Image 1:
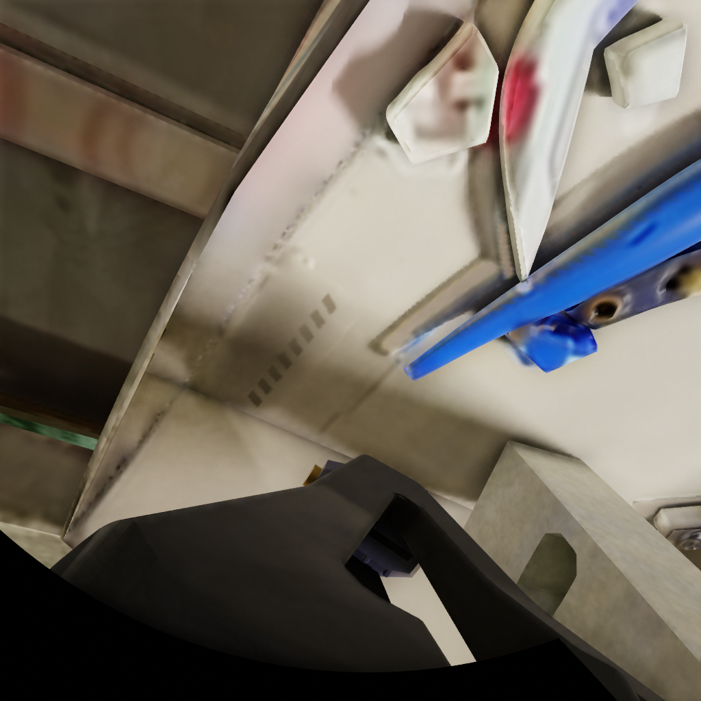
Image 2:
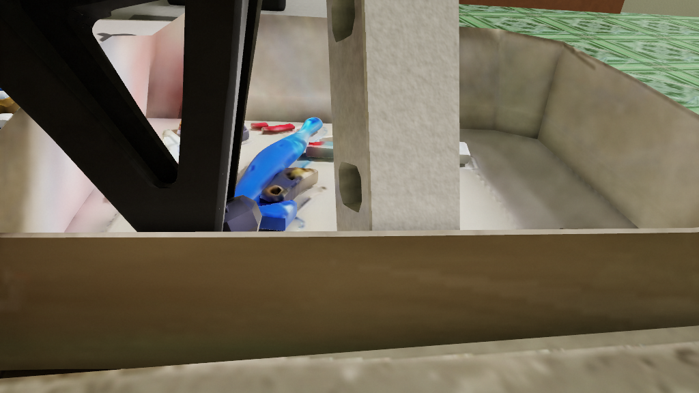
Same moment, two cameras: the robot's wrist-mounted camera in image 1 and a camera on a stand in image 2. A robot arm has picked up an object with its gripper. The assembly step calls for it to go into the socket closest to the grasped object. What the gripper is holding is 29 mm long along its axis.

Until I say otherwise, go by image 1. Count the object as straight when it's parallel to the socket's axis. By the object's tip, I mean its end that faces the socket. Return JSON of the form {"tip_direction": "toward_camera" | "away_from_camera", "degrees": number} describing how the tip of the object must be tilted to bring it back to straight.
{"tip_direction": "away_from_camera", "degrees": 6.5}
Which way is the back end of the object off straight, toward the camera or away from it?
Away from the camera, by 6.5°.
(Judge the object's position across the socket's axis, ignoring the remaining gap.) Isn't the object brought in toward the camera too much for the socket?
No
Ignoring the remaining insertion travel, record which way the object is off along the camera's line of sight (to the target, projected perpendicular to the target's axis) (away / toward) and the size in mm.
Away, 5.1 mm
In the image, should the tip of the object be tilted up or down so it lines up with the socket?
up
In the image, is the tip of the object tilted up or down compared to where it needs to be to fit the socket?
down
